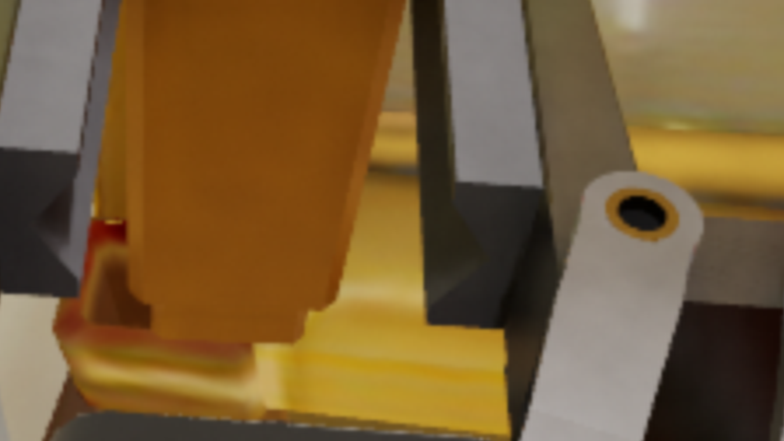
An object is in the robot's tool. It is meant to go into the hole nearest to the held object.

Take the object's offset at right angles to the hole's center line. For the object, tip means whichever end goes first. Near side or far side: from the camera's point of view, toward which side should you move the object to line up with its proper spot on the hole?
Far side
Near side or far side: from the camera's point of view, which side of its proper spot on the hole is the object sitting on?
Near side
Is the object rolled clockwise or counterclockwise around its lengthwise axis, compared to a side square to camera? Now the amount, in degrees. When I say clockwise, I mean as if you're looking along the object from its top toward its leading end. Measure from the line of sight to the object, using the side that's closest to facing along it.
Counterclockwise, 4 degrees
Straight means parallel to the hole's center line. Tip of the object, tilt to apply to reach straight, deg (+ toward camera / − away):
2°
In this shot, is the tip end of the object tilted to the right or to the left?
It's tilted to the left.
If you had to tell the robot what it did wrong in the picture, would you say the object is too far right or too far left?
I'd say it's too far right.
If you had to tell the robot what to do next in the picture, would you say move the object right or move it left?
I'd say move it left.
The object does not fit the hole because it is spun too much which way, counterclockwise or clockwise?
counterclockwise
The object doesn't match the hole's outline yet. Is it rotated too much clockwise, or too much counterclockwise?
It's rotated too much counterclockwise.
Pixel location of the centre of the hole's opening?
(161, 287)
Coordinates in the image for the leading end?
(228, 299)
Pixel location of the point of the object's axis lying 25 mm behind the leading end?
(235, 230)
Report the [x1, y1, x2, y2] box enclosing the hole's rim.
[78, 238, 244, 339]
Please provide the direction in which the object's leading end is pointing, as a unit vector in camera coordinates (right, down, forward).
[-0.05, 0.48, 0.87]
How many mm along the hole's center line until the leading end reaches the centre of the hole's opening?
4.9 mm
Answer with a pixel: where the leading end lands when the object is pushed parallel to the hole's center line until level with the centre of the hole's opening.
(230, 312)
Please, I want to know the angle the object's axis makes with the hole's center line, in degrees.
8 degrees
